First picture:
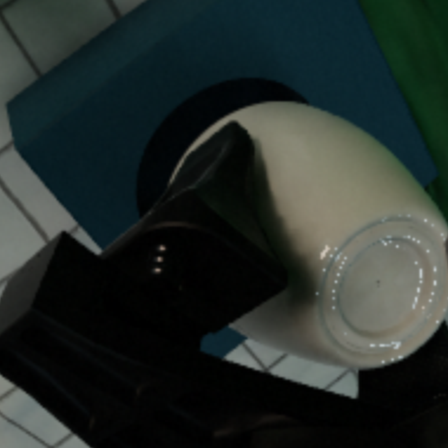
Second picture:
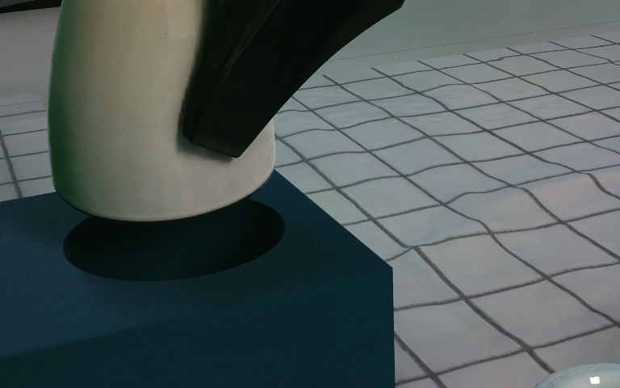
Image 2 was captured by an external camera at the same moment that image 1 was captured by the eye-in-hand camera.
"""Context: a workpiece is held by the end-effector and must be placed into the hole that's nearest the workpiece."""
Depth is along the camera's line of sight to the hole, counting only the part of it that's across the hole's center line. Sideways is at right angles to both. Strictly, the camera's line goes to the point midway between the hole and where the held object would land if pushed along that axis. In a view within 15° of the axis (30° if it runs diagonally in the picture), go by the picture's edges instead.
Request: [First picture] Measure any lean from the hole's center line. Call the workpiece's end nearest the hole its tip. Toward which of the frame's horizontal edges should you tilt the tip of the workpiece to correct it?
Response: Toward the top edge
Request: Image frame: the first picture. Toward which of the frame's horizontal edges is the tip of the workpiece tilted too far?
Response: Toward the bottom edge
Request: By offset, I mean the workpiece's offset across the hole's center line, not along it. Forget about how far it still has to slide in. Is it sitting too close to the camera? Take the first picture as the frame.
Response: No
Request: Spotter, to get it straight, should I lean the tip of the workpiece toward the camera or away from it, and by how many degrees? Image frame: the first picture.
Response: Toward the camera, 11°
